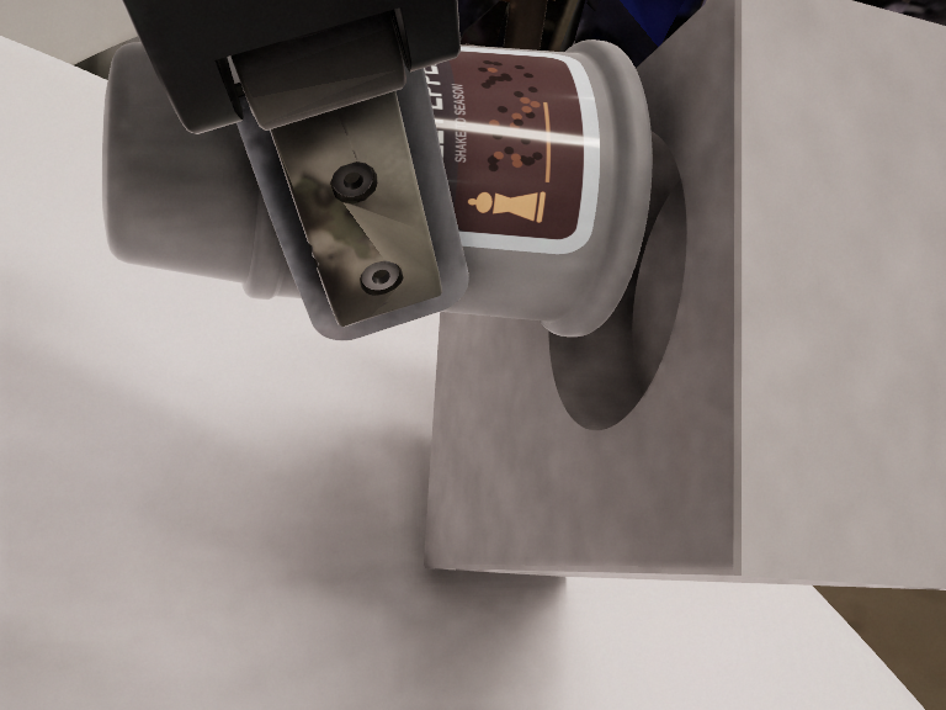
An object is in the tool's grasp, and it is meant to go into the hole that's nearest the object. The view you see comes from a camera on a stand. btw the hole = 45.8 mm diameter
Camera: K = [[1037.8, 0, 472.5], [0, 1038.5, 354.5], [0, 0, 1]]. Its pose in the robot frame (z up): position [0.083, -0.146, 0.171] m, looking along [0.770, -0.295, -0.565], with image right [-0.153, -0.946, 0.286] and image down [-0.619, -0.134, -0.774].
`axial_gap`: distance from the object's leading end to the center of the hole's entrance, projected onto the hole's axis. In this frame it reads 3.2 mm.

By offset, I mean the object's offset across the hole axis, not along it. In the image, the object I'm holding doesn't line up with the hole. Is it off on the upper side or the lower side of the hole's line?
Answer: upper

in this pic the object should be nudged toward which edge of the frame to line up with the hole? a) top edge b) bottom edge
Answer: b

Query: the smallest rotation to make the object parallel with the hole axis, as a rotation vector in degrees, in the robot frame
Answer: [5, 0, -2]

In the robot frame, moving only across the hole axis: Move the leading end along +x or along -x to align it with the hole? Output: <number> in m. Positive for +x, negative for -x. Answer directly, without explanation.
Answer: -0.0113

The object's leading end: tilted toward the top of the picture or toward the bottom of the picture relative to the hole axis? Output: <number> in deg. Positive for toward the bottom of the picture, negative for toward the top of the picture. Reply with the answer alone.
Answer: -6

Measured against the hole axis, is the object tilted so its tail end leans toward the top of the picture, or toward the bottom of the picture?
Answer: down

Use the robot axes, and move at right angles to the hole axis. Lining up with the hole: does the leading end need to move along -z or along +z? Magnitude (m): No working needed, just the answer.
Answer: 0.0083 m -z

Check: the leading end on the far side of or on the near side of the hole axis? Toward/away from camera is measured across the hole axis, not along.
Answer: far side

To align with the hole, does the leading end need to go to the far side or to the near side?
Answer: near side

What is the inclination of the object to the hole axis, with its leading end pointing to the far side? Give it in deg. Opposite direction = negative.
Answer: 0

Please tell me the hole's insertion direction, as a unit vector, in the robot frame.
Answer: [0.02, -1.00, 0.00]

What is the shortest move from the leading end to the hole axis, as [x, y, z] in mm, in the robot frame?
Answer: [-11.3, -0.2, -8.3]

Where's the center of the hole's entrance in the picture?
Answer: [608, 280]

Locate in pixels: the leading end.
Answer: [589, 192]

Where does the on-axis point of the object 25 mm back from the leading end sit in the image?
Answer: [433, 180]

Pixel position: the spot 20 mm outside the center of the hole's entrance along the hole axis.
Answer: [484, 260]

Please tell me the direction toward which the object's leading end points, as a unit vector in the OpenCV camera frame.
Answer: [0.96, 0.03, 0.29]

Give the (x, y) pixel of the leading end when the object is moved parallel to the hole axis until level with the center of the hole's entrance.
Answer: [608, 195]

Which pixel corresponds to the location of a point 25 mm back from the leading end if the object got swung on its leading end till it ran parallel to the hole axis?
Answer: [435, 163]
